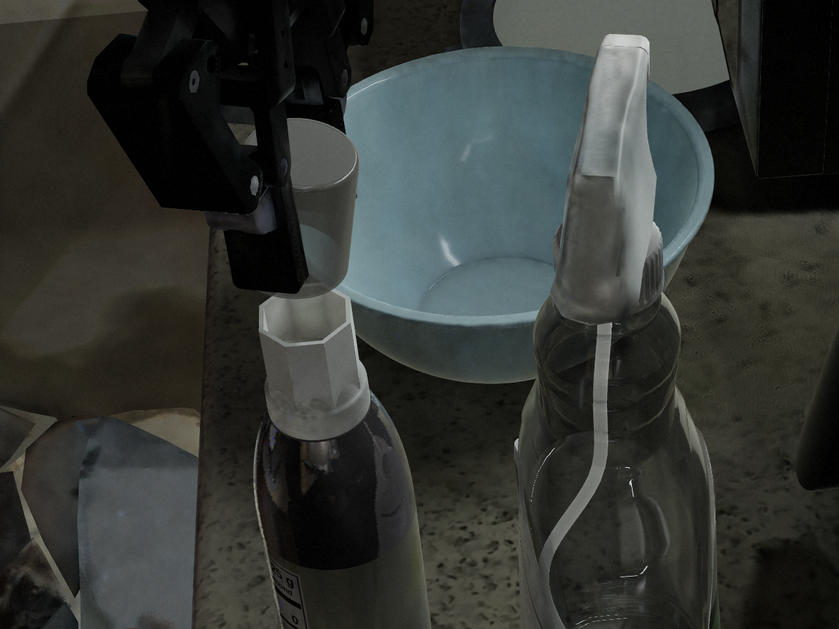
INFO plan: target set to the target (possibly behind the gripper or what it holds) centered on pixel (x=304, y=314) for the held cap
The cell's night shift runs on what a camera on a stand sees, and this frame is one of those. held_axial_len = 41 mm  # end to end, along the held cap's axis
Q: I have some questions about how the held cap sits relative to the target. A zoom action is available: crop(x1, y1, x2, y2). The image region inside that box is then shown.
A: crop(210, 80, 510, 380)
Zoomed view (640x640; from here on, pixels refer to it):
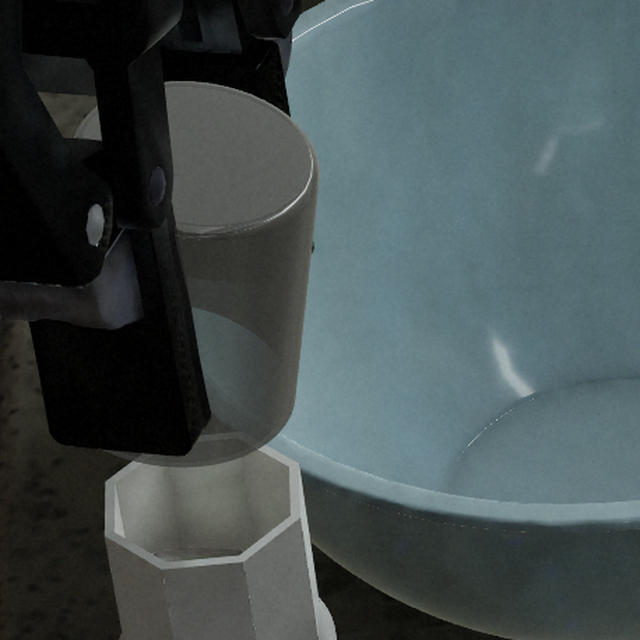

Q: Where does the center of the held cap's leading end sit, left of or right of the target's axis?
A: Left

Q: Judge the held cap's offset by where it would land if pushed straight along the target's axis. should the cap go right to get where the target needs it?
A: yes

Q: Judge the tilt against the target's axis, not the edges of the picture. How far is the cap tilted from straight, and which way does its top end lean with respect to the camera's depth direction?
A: 1.9 degrees, top end toward the camera

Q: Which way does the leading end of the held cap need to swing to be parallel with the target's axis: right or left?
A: Right

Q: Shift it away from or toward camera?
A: Toward

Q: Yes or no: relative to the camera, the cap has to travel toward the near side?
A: Yes

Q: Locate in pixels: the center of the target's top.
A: [201, 499]

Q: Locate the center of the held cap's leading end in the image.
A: [169, 381]

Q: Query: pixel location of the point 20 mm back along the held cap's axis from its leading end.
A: [182, 272]

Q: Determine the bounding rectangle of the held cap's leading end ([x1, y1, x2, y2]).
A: [42, 299, 295, 467]

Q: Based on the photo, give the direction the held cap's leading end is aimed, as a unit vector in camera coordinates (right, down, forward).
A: [-0.13, 0.74, 0.66]

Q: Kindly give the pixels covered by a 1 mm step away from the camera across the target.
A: 4.6

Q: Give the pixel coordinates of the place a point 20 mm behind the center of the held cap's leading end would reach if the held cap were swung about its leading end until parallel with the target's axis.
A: [150, 271]

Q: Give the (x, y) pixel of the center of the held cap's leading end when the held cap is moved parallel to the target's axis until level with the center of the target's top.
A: [187, 491]
